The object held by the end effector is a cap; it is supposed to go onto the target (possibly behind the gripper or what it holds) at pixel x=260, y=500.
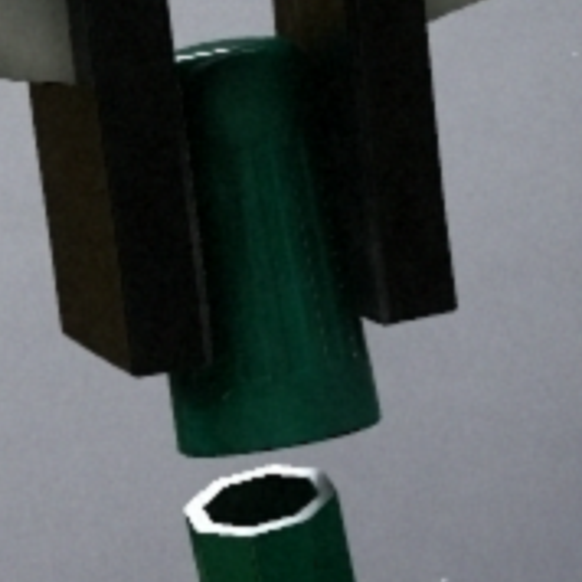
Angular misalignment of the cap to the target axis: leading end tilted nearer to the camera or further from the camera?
Nearer
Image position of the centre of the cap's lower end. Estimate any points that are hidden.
(279, 437)
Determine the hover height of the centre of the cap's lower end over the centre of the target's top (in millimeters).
5.1 mm
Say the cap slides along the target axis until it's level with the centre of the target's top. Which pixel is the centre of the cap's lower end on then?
(290, 492)
